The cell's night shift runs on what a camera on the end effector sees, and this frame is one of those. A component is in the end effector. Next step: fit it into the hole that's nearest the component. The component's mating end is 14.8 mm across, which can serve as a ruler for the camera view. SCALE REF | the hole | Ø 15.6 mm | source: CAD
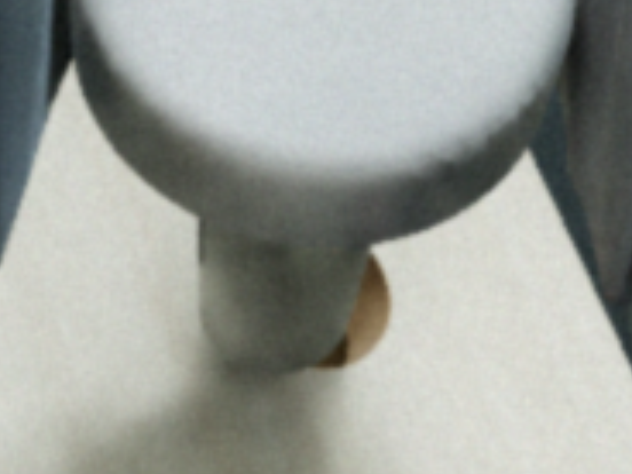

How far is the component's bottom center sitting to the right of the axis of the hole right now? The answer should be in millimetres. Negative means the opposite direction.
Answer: -4.9

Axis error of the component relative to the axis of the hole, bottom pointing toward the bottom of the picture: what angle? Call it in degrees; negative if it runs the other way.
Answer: 2

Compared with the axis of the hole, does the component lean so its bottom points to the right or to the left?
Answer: right

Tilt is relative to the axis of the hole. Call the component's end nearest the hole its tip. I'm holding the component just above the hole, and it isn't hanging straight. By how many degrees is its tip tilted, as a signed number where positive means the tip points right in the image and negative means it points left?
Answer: 14°

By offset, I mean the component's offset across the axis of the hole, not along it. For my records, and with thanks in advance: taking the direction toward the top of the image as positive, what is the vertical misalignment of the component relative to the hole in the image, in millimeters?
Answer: -2.9 mm

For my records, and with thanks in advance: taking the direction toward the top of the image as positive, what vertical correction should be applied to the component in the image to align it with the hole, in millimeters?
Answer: +2.9 mm

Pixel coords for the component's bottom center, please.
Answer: (274,305)

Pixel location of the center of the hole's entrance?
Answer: (315,292)

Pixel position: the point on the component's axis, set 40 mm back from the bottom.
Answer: (310,74)

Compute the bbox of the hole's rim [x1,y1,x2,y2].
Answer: [238, 219, 390, 369]

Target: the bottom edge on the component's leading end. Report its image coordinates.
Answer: (272,376)

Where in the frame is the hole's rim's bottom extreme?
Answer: (314,368)

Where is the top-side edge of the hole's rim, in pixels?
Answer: (317,220)

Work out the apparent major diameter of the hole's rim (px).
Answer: 160 px

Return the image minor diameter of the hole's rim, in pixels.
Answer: 138 px

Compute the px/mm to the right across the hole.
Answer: 9.8

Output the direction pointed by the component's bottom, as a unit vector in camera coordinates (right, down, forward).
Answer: [-0.12, 0.46, 0.88]

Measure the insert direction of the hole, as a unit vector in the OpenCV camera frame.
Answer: [-0.37, 0.40, 0.84]

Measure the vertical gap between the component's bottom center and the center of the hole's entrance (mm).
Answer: 2.2 mm

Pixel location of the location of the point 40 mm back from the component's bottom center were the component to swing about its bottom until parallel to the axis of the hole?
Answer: (441,106)

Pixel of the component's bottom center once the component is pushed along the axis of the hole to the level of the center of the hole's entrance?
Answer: (267,313)

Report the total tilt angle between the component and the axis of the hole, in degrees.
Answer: 14°
